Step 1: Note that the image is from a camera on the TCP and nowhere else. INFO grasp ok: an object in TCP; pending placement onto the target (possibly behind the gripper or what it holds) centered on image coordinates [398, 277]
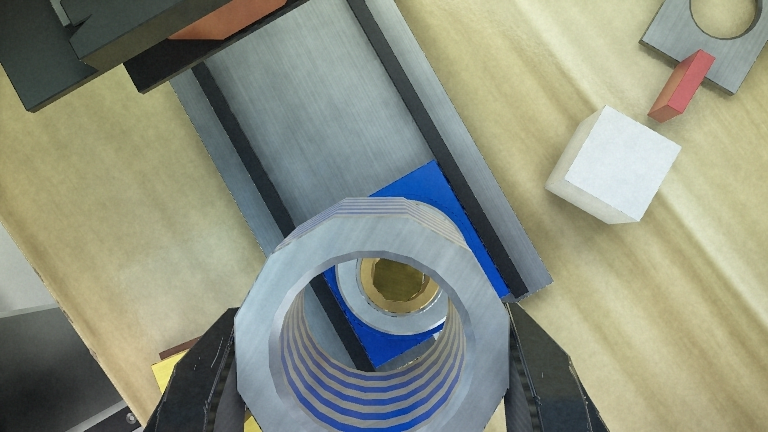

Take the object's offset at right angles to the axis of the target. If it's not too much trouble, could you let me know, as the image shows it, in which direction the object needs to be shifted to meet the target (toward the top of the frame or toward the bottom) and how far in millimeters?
Toward the top of the frame, 5.0 mm

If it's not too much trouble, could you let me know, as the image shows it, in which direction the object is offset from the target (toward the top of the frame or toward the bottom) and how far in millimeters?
Toward the bottom of the frame, 5.0 mm

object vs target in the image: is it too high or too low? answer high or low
low

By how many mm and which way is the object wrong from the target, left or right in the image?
4.9 mm left

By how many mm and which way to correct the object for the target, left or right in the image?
4.9 mm right

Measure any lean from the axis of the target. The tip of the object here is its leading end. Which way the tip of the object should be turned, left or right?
It should be turned to the right.

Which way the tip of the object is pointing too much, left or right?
It points too much to the left.

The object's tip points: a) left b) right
a

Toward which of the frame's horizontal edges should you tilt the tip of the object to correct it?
Toward the bottom edge
